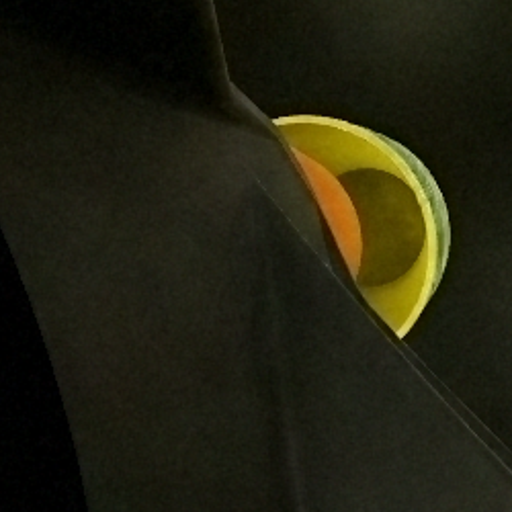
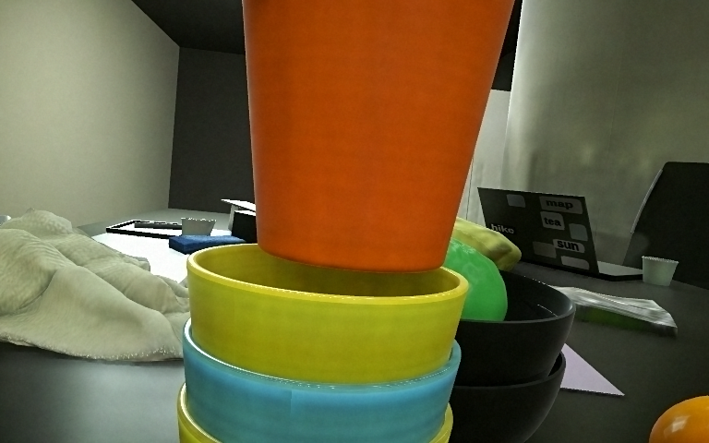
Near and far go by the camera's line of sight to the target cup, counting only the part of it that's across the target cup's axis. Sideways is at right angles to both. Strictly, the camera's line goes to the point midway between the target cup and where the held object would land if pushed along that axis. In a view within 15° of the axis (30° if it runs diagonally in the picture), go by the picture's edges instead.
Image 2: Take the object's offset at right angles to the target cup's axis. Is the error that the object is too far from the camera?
Yes
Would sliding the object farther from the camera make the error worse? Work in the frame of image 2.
Yes
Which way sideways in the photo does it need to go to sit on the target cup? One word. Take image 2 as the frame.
left
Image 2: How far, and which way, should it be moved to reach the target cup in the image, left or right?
6 mm left
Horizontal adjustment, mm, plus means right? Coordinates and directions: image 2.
-6 mm
